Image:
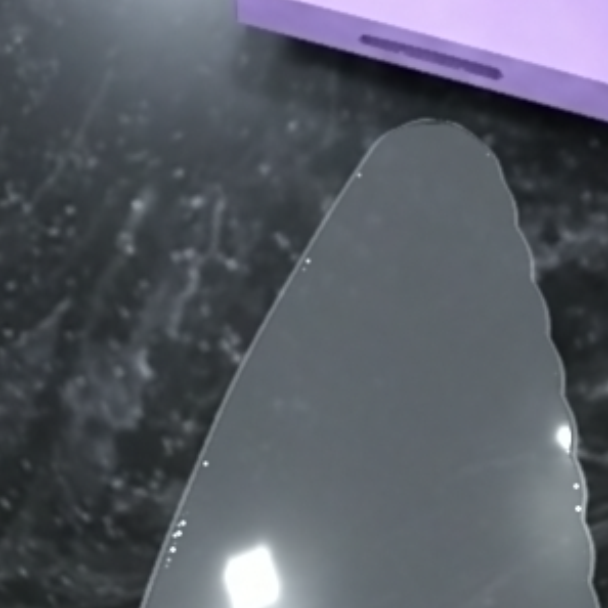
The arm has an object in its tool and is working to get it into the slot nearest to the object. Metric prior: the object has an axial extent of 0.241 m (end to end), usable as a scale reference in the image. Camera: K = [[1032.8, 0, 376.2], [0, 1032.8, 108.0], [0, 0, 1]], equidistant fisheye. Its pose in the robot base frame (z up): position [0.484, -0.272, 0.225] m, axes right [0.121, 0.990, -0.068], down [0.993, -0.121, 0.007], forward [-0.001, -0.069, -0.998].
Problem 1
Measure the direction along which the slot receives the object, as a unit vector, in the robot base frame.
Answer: [-0.77, 0.32, -0.56]

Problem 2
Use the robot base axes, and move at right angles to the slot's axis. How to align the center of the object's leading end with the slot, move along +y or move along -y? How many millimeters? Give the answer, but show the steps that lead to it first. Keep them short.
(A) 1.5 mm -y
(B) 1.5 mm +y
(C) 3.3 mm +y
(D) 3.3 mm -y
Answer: Move right ≈ -4.3 mm, along [0.40, 0.92, -0.01]
Move to the far side ≈ -2.9 mm, along [0.50, -0.23, -0.83]
y: -4.3 × 0.92 + -2.9 × -0.23 = -3.3 mm
=> D

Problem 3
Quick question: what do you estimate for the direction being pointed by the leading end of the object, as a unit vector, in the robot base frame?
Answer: [-0.81, 0.20, -0.56]

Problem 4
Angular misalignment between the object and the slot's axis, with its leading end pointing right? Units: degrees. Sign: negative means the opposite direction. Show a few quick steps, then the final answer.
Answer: Leading end at [440, 118]
50 mm back along its center line: [401, 428]
If it were straight, that would be at [352, 418]
The difference has a component of 49.1 px right
At about 7.41 px/mm, that's 49.1 / 7.41 = 6.6 mm
Its rear end leans asin(6.6 / 50) = 8° that way, so its leading end points left
=> -8

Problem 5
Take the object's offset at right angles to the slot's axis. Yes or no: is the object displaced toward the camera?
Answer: No

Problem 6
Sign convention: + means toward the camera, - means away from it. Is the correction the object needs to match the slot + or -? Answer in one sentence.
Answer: The correction is +.

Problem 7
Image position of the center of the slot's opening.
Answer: [430, 56]

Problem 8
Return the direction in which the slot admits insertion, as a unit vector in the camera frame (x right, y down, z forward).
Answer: [0.27, -0.80, 0.53]

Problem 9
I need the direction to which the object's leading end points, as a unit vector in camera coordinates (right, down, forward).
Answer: [0.13, -0.83, 0.55]

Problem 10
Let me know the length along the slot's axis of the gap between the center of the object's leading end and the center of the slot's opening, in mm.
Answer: 8.9

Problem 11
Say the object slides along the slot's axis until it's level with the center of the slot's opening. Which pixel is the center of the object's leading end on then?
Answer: [453, 74]
